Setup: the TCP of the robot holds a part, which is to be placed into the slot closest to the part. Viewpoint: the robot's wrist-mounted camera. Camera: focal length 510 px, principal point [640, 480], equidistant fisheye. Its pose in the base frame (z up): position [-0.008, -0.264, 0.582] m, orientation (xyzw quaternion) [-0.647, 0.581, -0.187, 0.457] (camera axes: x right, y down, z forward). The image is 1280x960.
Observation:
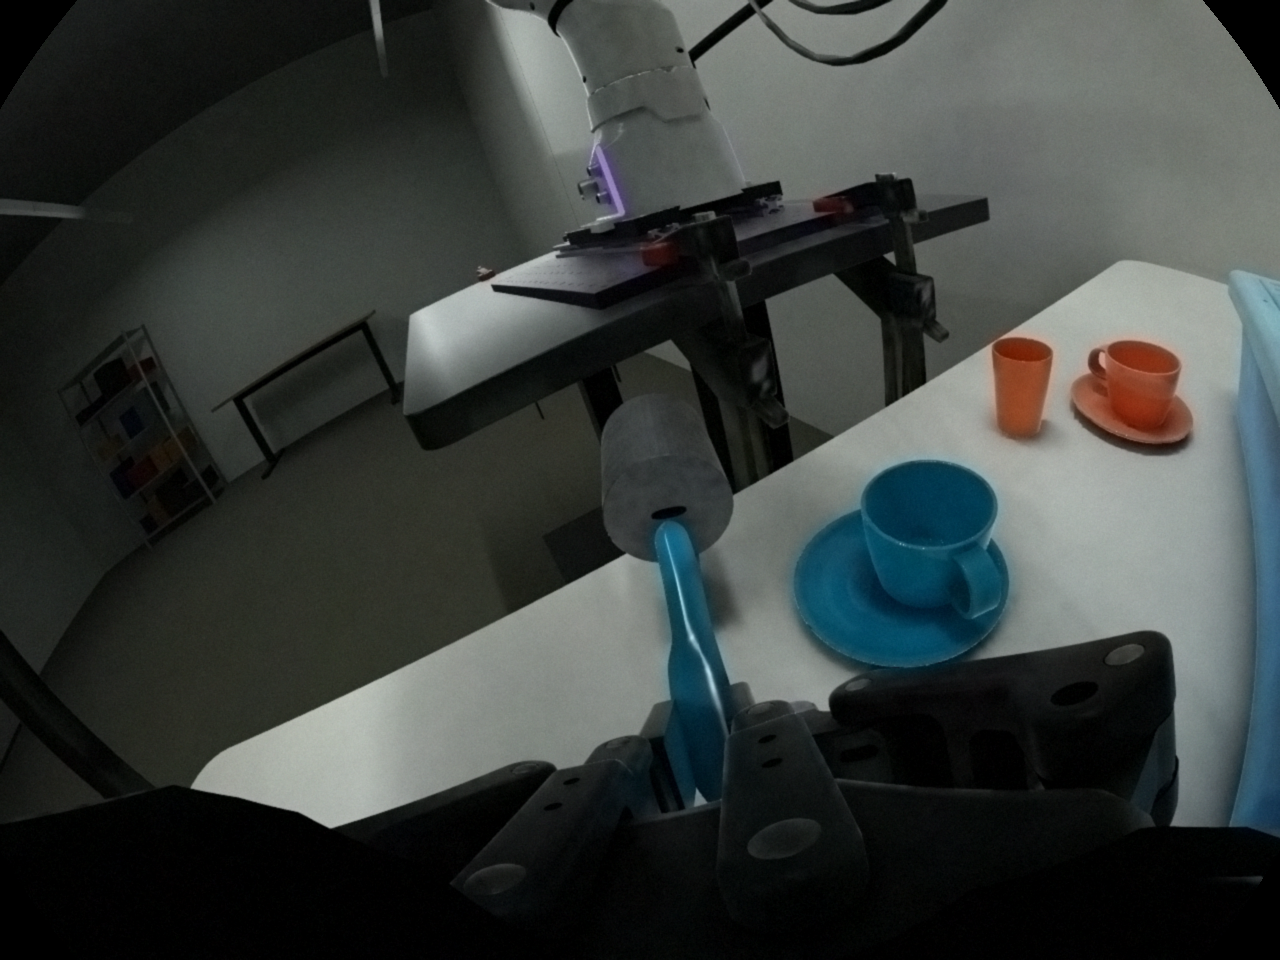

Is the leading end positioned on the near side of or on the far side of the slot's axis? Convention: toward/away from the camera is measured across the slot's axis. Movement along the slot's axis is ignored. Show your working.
Leading end at [667, 522], slot at [668, 512]
Gap along the axis ≈ 8.2 mm
Pushed straight in, it lands at [664, 509]
Its miss has a component of 4.3 px to the near side
Scale that way ≈ 2.27 px/mm
Offset = 4.3 / 2.27 = 1.9 mm
So: near side
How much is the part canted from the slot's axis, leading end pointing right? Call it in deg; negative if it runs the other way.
-1
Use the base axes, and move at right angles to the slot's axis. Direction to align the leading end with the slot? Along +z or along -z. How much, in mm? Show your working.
Move right ≈ 1.2 mm, along [0.34, -0.94, -0.10]
Move to the far side ≈ 1.9 mm, along [-0.03, 0.09, -1.00]
z: 1.2 × -0.1 + 1.9 × -1.0 = -2.0 mm
So: -z, 2.0 mm
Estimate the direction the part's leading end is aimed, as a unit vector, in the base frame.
[0.92, 0.33, 0.21]
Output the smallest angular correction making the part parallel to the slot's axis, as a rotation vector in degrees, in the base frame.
[-4, 11, 0]
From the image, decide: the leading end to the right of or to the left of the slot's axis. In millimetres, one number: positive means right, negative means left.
-1.2
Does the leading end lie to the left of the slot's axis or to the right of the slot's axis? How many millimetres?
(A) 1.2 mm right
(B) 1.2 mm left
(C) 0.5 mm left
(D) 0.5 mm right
B
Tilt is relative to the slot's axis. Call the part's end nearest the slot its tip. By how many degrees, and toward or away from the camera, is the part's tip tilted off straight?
12 degrees, toward the camera.
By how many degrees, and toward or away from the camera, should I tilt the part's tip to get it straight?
12 degrees, away from the camera.
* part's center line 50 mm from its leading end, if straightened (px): [688, 630]
